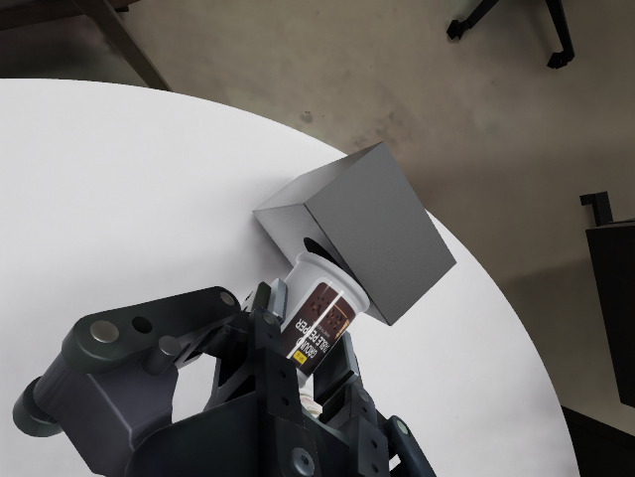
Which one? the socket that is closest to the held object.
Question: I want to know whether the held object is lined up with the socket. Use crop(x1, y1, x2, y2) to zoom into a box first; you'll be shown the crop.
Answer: crop(210, 180, 440, 410)
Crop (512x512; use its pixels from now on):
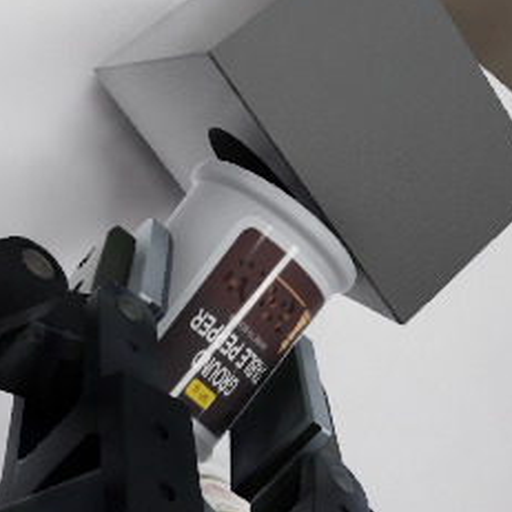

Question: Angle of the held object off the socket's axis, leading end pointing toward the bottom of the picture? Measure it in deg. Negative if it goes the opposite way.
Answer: -11

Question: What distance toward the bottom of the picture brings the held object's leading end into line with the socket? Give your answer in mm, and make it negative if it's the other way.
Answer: -5.7

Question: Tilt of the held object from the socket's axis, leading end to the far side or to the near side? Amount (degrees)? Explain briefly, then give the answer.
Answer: If it were straight, the held object would be seen about 78° from end-on
It's seen about 75° from end-on
Its tail end leans 78 - 75 = 3° to the near side, so its leading end points to the far side
=> 3° to the far side
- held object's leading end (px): [277, 220]
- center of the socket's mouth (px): [267, 197]
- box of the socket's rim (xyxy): [208, 127, 329, 267]
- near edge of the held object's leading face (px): [299, 201]
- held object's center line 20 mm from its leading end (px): [224, 288]
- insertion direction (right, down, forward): [0.75, -0.61, 0.24]
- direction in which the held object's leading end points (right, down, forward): [0.61, -0.73, 0.32]
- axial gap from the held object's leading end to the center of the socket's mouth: 4.8 mm
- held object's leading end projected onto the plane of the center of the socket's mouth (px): [292, 207]
